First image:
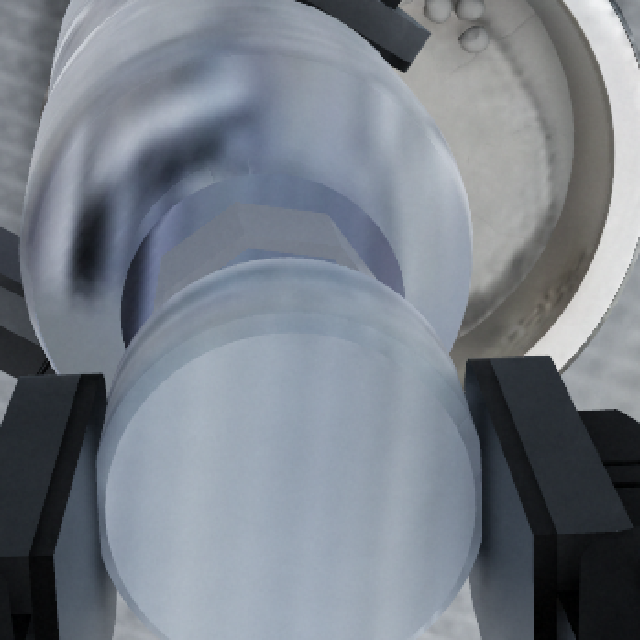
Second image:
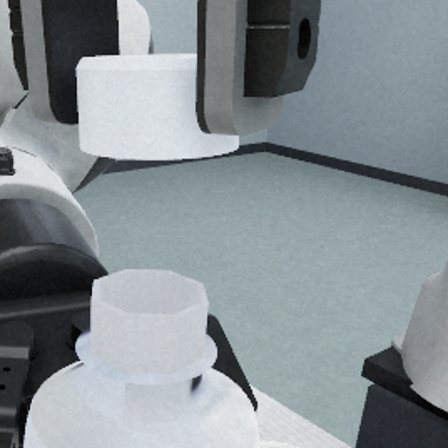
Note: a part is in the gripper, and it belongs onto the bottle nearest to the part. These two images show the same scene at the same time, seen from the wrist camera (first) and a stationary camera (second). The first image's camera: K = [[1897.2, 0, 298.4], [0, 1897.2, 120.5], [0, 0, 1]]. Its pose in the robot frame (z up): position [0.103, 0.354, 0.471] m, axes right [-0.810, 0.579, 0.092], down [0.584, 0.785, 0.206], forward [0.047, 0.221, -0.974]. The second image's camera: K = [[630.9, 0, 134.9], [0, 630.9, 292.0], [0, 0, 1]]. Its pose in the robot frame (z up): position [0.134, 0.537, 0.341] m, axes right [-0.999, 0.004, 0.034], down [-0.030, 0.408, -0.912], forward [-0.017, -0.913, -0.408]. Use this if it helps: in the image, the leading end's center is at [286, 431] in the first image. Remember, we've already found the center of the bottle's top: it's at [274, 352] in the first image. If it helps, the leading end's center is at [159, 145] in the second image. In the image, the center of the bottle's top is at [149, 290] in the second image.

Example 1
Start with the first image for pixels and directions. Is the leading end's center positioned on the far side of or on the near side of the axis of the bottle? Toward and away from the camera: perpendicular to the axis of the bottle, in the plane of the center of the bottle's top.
near side
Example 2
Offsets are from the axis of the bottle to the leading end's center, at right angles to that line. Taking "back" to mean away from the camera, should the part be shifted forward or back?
back
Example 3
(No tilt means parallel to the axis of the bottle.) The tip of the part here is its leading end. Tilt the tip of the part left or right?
Left
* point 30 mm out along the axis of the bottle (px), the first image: [301, 465]
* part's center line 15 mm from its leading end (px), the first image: [290, 502]
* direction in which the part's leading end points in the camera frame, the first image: [-0.03, -0.21, 0.98]
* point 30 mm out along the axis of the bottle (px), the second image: [155, 149]
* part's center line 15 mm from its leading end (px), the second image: [158, 65]
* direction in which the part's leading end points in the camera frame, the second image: [0.02, 0.93, 0.38]
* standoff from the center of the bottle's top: 30.1 mm
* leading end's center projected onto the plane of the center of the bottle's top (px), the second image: [152, 284]
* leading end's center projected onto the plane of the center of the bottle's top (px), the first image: [260, 323]
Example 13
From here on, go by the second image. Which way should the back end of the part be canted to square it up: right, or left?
It should be canted right.
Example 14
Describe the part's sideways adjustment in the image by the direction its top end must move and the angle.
Right, 3°
